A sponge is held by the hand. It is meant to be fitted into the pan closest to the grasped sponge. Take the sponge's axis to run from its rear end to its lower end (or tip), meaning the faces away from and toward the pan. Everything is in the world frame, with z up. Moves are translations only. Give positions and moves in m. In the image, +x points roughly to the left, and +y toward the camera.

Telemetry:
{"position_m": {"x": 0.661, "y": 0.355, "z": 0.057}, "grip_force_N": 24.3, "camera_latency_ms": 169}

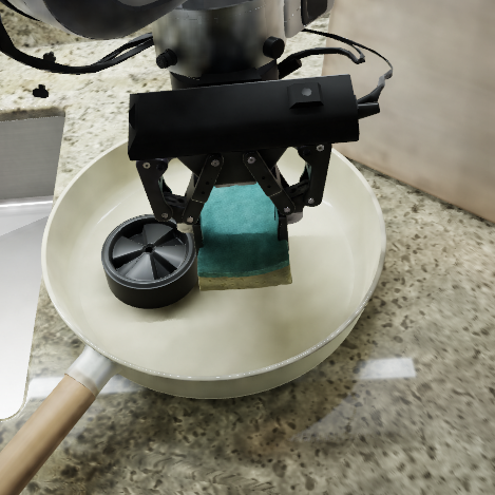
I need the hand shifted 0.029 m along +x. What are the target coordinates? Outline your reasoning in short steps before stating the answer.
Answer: Now at {"x": 0.661, "y": 0.355, "z": 0.057}
Move by {"x": 0.029, "y": 0.000, "z": 0.000}
x: 0.661 + 0.029 = 0.690
y: 0.355 + 0.000 = 0.355
z: 0.057 + 0.000 = 0.057
So: {"x": 0.690, "y": 0.355, "z": 0.057}
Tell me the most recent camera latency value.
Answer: 169 ms
